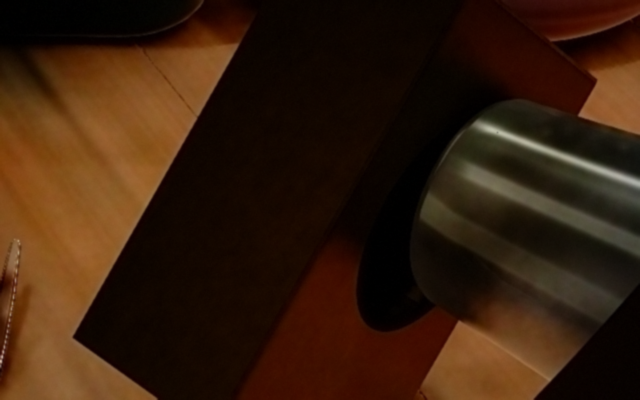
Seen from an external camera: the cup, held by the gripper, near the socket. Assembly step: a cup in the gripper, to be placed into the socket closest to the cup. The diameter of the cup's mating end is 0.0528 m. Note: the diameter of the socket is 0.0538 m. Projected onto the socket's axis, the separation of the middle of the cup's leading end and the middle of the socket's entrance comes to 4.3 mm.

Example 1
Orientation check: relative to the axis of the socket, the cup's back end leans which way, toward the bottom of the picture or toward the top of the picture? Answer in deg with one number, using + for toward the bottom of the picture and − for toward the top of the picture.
-4
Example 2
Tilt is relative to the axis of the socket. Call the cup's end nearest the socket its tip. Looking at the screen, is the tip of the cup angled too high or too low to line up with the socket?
Too low
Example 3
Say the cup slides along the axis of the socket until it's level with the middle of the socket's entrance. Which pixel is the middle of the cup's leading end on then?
(459, 190)
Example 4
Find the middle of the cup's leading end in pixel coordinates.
(475, 199)
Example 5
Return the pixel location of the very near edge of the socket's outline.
(387, 196)
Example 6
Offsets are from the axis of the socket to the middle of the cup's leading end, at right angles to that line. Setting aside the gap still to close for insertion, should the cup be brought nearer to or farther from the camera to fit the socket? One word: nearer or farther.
nearer
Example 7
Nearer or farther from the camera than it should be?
farther
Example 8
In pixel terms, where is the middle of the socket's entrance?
(437, 223)
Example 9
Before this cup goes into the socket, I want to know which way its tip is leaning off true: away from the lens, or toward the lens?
Away from the lens
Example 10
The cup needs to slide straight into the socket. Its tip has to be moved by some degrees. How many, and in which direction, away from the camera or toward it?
5 degrees, toward the camera.
